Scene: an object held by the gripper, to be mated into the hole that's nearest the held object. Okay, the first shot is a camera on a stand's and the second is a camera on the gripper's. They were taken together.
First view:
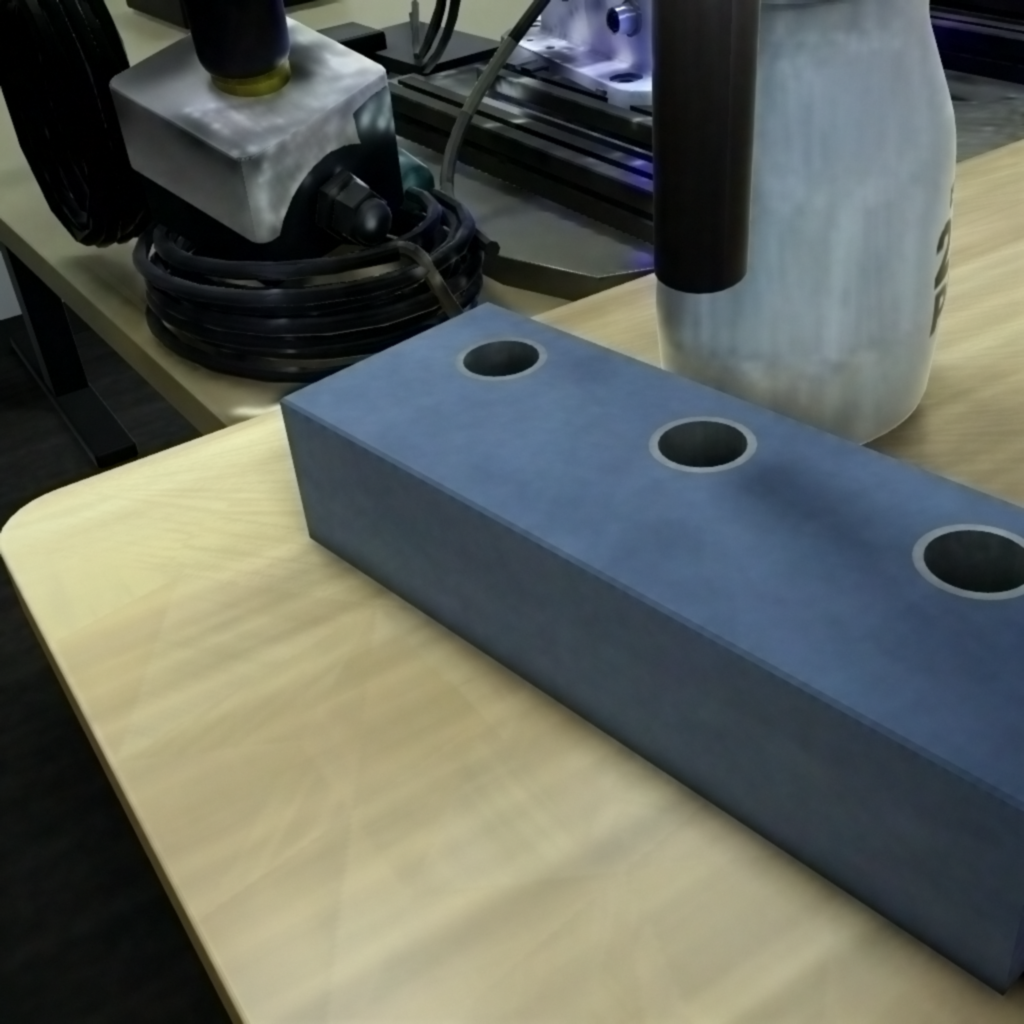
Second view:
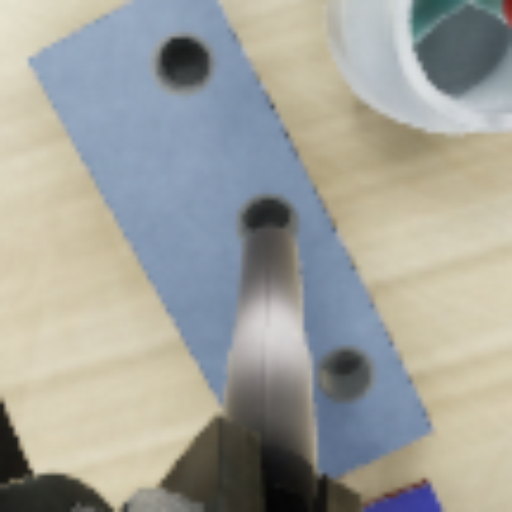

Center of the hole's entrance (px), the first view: [702, 443]
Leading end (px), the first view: [700, 271]
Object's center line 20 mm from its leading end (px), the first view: [702, 154]
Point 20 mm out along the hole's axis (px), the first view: [702, 340]
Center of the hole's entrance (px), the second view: [267, 224]
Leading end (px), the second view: [270, 251]
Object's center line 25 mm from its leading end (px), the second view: [269, 288]
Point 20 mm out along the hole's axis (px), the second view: [269, 240]
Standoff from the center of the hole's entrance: 32.4 mm
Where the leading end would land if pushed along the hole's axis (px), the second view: [267, 224]
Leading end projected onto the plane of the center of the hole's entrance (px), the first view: [701, 443]
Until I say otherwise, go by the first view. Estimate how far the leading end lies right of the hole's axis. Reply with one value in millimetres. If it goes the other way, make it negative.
-0.2
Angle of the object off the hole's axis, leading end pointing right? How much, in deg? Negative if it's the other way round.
-1
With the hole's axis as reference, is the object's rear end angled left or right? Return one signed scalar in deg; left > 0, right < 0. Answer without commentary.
-1
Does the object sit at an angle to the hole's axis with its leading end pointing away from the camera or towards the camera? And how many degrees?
7° away
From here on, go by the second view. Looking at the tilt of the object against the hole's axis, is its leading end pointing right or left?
Right
